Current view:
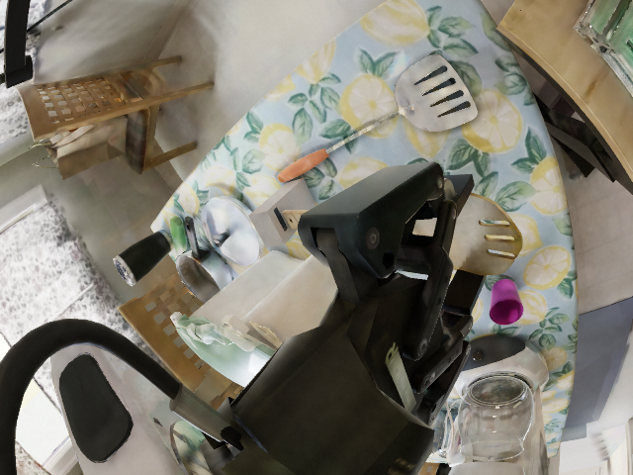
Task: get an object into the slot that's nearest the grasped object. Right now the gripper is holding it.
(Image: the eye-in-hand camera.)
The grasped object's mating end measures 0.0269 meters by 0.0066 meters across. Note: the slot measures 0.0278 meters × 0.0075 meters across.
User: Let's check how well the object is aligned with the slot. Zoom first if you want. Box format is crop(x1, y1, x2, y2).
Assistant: crop(240, 180, 340, 280)
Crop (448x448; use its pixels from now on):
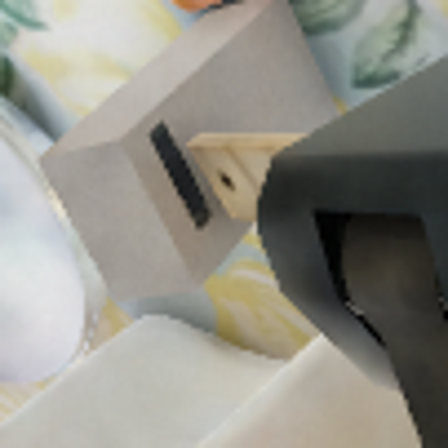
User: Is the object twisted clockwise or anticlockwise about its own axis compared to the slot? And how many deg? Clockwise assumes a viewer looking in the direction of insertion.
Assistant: 2° anticlockwise
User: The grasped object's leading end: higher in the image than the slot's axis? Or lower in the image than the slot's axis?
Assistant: lower
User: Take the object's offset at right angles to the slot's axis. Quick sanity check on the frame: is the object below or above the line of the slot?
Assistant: Below
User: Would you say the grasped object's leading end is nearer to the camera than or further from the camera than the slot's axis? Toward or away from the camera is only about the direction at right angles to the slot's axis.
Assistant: further
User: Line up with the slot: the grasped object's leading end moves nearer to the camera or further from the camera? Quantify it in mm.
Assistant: 8 mm nearer
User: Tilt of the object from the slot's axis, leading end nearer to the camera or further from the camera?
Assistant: further
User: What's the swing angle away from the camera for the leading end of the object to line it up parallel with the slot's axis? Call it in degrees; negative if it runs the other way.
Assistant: -26
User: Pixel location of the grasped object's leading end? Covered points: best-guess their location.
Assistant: (215, 175)
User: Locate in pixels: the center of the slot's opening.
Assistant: (181, 175)
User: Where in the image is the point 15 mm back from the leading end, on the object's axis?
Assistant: (239, 177)
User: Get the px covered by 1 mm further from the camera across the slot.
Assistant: 2.3
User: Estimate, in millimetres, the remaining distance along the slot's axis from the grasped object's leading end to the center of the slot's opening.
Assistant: 6 mm
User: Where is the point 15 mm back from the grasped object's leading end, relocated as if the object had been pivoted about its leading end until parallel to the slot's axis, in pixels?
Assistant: (256, 167)
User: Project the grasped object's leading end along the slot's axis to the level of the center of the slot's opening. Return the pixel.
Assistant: (199, 179)
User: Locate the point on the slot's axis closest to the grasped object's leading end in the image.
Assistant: (197, 172)
